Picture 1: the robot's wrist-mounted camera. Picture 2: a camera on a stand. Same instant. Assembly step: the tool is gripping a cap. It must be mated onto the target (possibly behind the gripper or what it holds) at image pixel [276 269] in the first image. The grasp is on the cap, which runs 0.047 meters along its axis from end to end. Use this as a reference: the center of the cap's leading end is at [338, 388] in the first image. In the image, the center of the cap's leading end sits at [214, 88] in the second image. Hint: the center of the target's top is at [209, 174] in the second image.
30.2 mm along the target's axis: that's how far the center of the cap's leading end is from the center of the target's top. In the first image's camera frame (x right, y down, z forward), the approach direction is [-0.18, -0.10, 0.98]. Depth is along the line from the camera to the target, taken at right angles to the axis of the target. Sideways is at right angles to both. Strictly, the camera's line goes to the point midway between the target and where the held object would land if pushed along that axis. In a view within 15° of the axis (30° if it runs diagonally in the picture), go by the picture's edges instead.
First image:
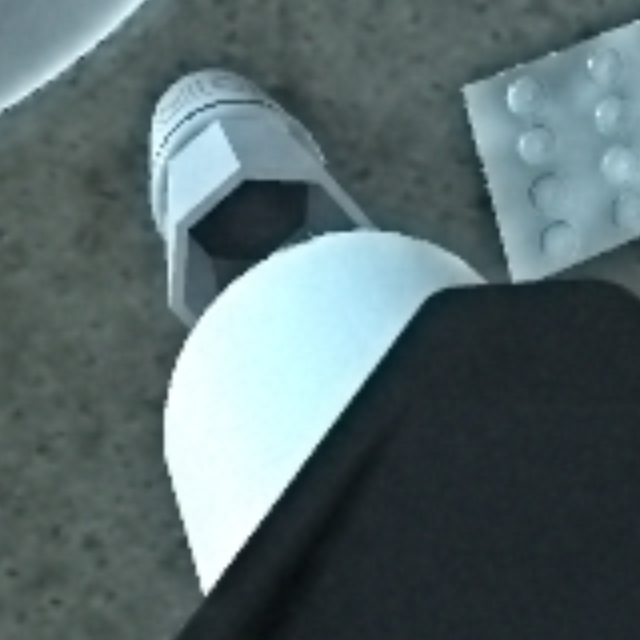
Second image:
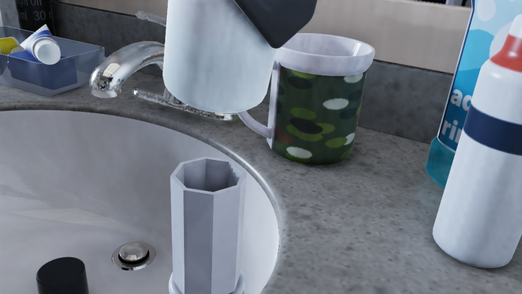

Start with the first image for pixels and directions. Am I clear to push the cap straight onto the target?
Not yet. Swing the cap's rear end 4° left and 12° towards the camera, pivoting on its leading end. Shift the cap 3 mm towards the camera. Then slide it straight on.
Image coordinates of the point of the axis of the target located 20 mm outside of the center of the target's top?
[301, 325]
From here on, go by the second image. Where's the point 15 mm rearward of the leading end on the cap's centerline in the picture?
[222, 39]
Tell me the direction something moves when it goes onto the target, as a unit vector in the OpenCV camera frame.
[-0.07, 0.90, 0.44]
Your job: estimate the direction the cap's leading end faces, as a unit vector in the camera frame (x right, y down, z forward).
[-0.20, 0.79, 0.58]
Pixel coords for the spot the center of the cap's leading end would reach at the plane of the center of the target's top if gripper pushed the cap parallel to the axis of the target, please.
[212, 178]
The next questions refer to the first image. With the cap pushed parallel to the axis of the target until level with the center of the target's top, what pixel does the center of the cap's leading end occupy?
[290, 287]
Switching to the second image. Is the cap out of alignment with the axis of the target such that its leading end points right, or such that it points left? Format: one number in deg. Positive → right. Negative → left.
-7
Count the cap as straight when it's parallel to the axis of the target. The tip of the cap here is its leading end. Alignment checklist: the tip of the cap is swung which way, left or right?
left
